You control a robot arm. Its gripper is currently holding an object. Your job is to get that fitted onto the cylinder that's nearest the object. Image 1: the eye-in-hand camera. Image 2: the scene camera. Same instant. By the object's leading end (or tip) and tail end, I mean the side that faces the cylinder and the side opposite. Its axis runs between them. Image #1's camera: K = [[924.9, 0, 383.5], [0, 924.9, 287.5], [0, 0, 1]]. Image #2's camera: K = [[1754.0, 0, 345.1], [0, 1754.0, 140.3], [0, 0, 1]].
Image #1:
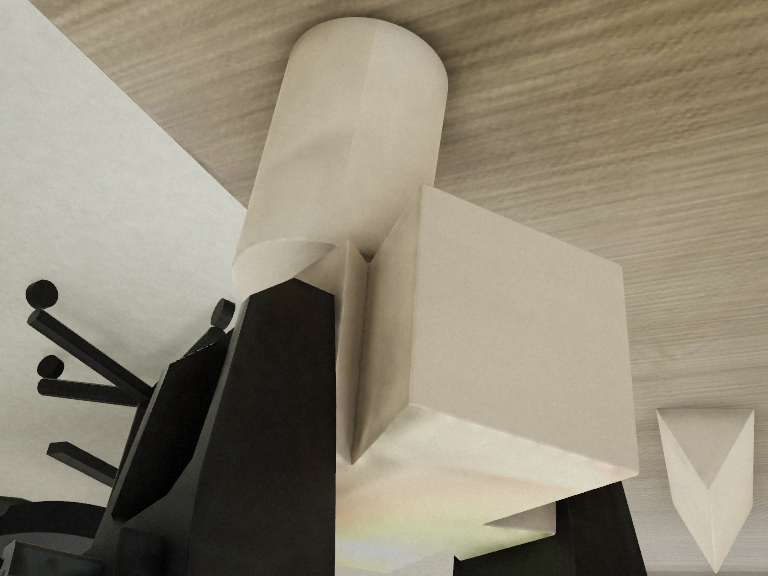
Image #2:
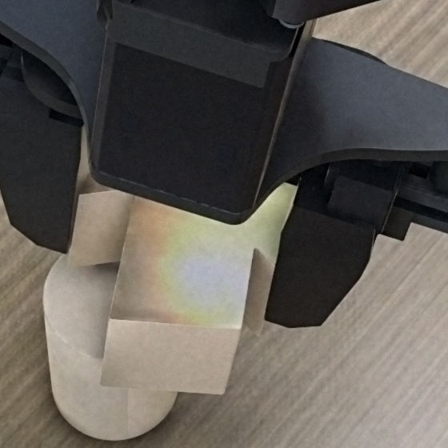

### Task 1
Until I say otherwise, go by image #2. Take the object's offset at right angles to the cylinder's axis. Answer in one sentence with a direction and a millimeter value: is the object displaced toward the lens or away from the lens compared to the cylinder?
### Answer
It is displaced 6 mm away from the lens.

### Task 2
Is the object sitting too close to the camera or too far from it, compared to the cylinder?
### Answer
Too far

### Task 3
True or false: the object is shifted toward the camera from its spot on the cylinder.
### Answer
False

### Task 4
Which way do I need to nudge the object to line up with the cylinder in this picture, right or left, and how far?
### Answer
Left, 14 mm

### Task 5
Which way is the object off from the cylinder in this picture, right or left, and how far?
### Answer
Right, 14 mm

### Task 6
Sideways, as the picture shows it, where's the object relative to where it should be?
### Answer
Too far right

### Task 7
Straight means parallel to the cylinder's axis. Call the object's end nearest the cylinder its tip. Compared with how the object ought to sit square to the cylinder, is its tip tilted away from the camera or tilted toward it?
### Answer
Toward it

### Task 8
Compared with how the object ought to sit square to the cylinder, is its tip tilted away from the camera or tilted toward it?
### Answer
Toward it

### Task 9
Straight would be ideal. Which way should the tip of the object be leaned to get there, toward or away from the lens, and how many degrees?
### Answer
Away from the lens, 2°

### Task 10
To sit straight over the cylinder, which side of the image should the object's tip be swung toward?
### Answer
Right

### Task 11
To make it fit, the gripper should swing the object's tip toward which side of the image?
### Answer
Right
